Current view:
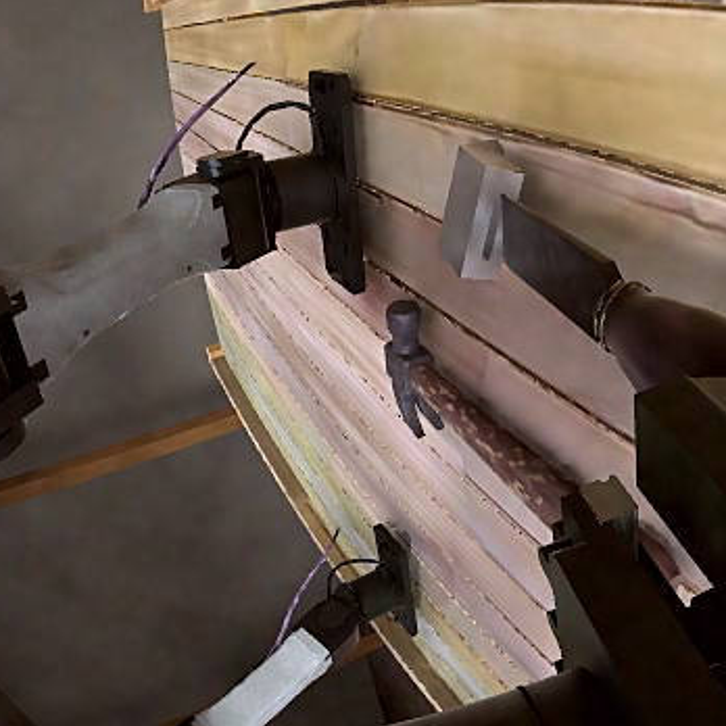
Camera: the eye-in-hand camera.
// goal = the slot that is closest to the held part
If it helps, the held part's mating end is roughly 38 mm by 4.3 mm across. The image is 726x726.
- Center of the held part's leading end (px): (502, 228)
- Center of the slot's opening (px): (493, 227)
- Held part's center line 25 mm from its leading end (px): (521, 242)
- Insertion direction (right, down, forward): [-0.30, -0.38, 0.87]
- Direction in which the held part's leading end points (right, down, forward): [-0.33, -0.31, 0.89]
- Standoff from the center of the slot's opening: 3 mm
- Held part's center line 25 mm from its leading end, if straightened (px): (520, 246)
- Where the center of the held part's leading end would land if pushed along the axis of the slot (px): (500, 226)
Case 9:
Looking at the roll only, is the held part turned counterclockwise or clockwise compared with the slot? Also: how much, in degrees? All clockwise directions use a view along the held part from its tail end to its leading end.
15 deg counterclockwise
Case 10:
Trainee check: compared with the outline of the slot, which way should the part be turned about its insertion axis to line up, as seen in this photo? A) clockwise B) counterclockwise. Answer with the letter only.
A
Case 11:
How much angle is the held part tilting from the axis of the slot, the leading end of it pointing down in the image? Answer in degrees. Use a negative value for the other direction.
4
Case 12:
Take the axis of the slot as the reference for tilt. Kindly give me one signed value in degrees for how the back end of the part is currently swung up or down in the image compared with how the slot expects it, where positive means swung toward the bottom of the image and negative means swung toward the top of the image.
-4°
